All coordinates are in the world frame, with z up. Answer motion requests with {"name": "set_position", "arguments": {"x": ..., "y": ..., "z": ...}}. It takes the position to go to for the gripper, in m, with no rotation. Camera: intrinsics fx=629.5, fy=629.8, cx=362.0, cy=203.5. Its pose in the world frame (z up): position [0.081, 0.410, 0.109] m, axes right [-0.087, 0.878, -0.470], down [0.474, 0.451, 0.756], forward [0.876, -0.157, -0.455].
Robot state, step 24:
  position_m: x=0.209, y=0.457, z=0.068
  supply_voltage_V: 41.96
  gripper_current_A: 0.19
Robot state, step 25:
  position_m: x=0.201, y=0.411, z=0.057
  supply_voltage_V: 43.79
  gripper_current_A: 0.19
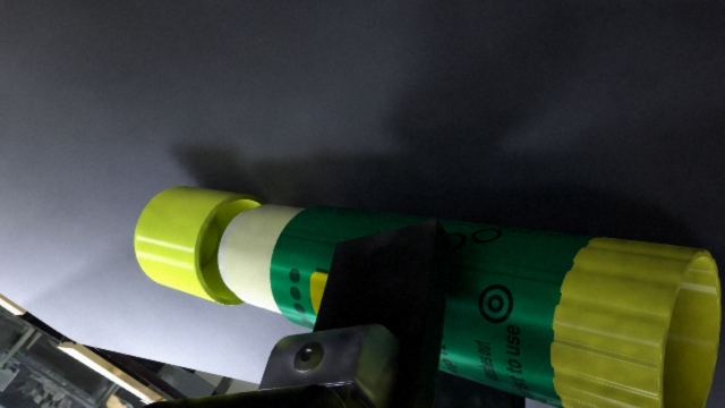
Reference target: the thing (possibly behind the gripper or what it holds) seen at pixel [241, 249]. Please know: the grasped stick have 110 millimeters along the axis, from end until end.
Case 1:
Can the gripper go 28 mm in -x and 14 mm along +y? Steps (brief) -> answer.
Now at x=0.201, y=0.411, z=0.057
Move by x=-0.028, y=0.014, z=0.000
x: 0.201 - 0.028 = 0.173
y: 0.411 + 0.014 = 0.425
z: 0.057 + 0.000 = 0.057
Answer: {"name": "set_position", "arguments": {"x": 0.173, "y": 0.425, "z": 0.057}}

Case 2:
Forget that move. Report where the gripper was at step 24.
x=0.209, y=0.457, z=0.068
